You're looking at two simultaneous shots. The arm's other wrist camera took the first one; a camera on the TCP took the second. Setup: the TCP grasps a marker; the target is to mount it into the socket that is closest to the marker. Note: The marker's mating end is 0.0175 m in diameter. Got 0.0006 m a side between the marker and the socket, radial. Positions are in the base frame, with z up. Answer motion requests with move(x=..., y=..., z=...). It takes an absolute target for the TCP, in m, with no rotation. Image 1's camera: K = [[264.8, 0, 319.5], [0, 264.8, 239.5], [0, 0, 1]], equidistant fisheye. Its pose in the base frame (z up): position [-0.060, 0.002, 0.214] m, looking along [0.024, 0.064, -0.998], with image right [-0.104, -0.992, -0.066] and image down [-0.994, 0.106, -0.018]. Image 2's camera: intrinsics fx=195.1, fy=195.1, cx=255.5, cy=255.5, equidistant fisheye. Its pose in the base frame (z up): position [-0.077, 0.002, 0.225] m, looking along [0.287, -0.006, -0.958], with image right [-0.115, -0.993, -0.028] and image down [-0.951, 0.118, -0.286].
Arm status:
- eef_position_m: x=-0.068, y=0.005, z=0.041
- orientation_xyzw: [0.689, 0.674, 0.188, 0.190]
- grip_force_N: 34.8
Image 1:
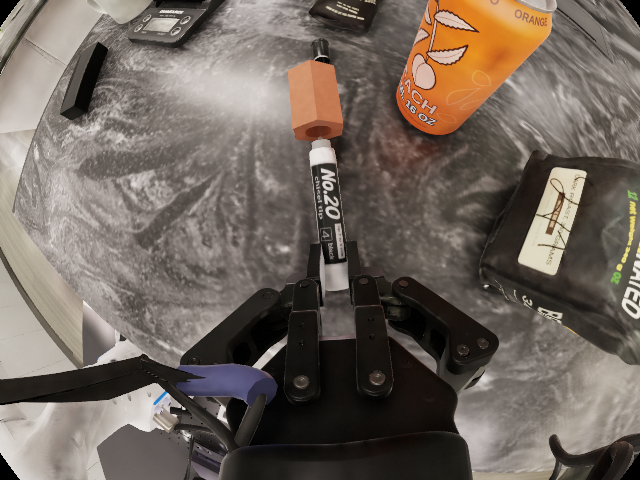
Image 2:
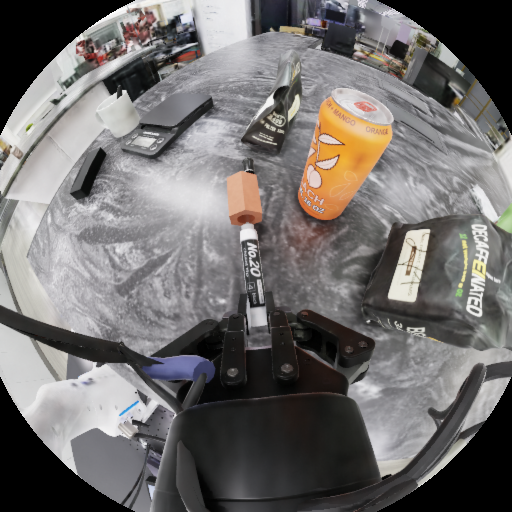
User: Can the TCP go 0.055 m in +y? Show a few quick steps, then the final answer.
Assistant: Now at x=-0.068, y=0.005, z=0.041
Move by x=0.000, y=0.055, z=0.000
x: -0.068 + 0.000 = -0.068
y: 0.005 + 0.055 = 0.060
z: 0.041 + 0.000 = 0.041
Answer: move(x=-0.068, y=0.060, z=0.041)
